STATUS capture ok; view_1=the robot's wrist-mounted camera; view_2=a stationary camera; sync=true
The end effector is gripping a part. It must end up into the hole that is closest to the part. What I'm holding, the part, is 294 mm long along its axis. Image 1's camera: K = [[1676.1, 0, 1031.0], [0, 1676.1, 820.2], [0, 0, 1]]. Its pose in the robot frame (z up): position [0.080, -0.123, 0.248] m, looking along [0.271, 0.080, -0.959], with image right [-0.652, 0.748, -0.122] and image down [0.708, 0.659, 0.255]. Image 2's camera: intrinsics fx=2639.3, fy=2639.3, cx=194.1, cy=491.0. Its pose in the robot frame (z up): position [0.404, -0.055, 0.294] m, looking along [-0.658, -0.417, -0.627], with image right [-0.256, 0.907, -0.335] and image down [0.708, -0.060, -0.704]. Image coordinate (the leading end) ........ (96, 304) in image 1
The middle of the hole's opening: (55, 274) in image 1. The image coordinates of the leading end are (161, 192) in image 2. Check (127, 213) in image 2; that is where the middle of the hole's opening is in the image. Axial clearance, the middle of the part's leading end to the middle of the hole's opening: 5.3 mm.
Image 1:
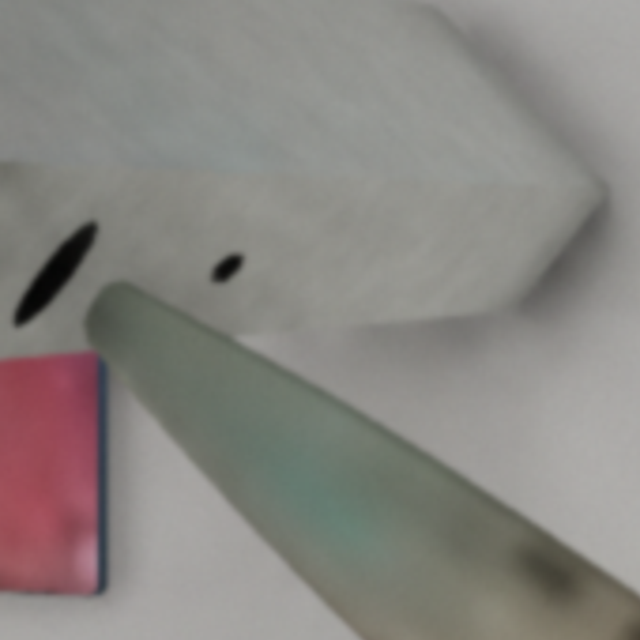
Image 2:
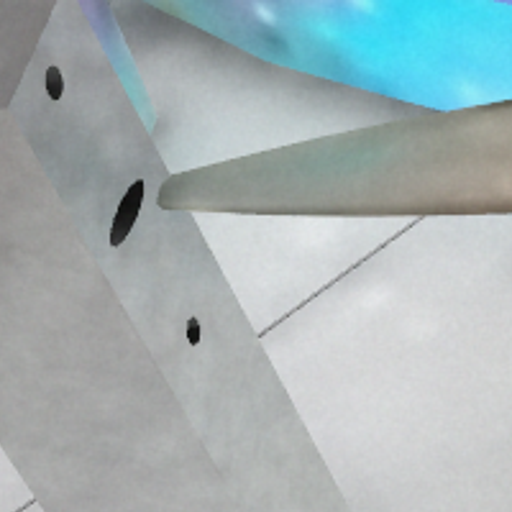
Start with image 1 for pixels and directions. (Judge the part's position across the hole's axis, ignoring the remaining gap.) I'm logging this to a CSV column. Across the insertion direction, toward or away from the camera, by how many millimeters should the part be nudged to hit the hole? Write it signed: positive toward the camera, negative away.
-2
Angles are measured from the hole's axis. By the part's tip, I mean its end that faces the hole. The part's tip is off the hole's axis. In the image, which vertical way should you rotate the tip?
Up
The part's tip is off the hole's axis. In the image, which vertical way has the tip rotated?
Down
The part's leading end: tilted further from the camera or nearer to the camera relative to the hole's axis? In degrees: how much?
Further, 1°
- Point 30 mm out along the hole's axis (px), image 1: (298, 515)
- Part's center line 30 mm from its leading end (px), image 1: (365, 521)
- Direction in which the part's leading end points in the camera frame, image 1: [-0.77, -0.63, -0.10]
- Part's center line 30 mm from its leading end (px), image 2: (373, 170)
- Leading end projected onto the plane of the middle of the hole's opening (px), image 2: (126, 195)
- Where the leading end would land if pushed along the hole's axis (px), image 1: (51, 260)
